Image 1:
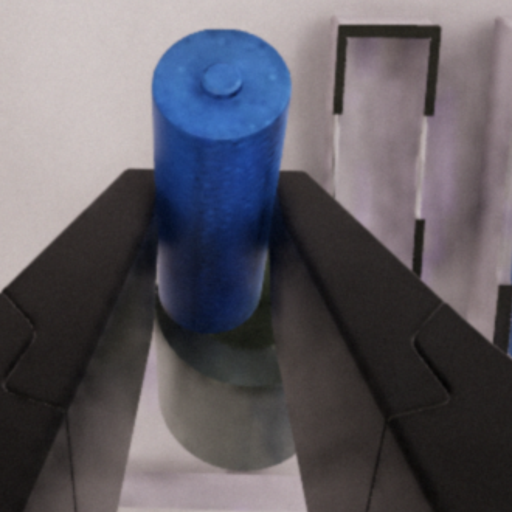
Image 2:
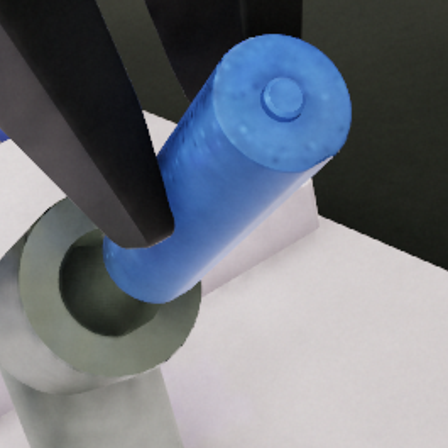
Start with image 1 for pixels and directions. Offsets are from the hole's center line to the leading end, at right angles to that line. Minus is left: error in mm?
-6 mm

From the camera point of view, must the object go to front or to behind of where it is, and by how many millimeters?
To behind, 1 mm

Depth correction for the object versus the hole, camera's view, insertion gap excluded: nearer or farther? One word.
farther

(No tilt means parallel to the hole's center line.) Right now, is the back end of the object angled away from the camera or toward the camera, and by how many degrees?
Toward the camera, 6.4 degrees

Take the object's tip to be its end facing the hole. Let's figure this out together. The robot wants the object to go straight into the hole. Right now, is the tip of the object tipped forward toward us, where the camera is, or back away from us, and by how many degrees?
Back away from us, 6.4 degrees.
